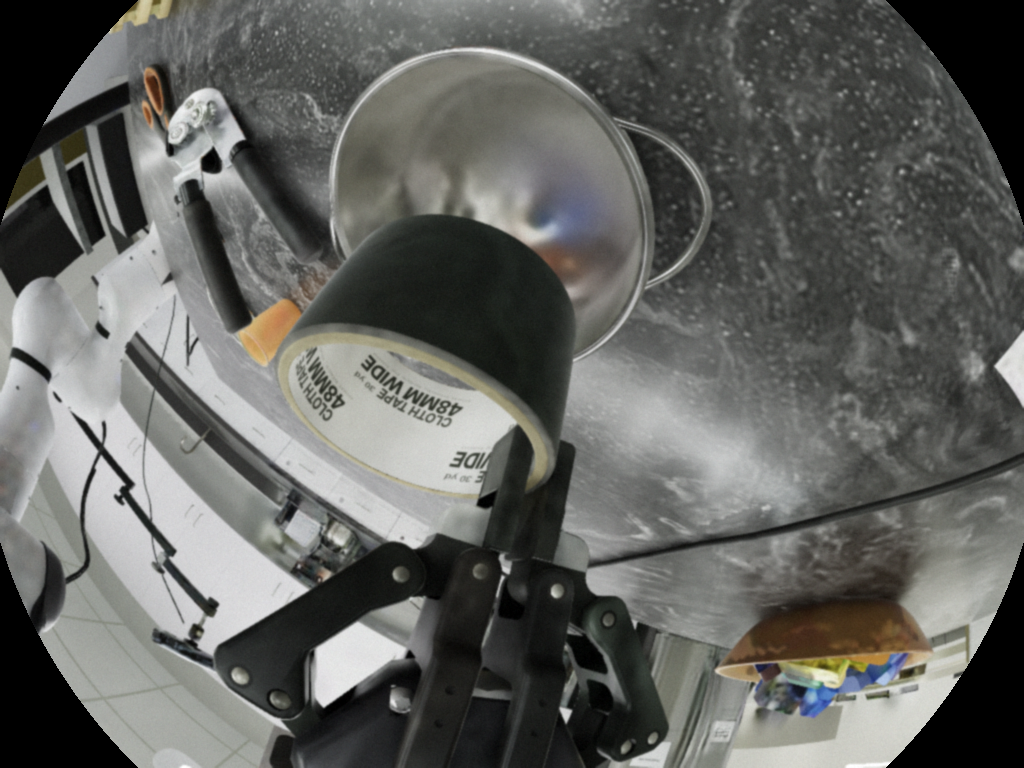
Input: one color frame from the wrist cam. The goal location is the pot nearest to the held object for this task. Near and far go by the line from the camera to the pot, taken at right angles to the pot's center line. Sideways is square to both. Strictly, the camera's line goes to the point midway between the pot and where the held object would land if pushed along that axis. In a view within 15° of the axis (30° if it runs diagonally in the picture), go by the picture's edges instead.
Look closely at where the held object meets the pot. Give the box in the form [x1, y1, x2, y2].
[170, 0, 760, 590]
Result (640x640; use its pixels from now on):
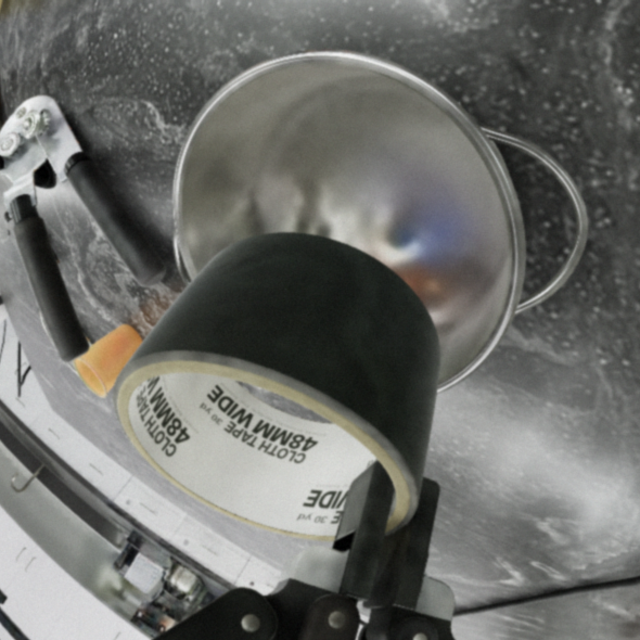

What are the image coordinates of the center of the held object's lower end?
(307, 350)

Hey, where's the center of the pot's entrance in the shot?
(314, 254)

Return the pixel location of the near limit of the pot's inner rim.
(455, 119)

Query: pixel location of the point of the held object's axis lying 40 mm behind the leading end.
(264, 449)

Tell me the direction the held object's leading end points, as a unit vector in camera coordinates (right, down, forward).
[0.20, -0.77, 0.61]

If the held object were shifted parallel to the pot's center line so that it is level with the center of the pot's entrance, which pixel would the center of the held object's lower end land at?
(321, 335)

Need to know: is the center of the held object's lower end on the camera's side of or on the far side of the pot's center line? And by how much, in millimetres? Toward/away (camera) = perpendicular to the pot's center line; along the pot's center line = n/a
far side, 23 mm

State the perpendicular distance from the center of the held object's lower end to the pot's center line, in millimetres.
31 mm
